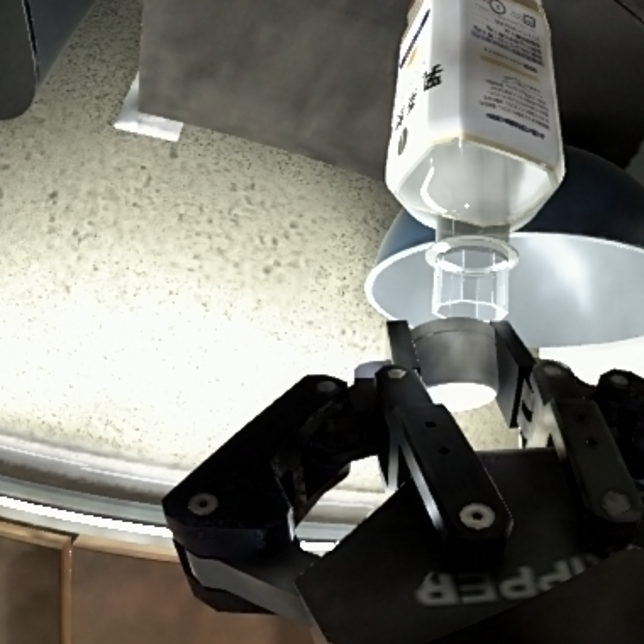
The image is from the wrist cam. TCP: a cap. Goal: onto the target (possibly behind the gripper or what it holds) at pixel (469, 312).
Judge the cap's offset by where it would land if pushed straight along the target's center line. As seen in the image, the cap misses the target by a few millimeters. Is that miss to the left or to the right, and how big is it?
To the left, 6.2 mm

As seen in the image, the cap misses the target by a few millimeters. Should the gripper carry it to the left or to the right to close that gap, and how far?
To the right, 6.2 mm

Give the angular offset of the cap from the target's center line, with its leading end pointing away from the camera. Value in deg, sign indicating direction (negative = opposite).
11.8

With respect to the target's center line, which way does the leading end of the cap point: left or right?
left
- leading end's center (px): (449, 338)
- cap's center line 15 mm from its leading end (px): (453, 378)
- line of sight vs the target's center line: 72.9°
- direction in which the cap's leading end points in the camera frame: [-0.01, -0.89, 0.45]
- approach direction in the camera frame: [0.11, -0.96, 0.24]
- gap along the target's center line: 8.4 mm
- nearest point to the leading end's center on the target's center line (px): (467, 336)
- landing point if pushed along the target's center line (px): (451, 314)
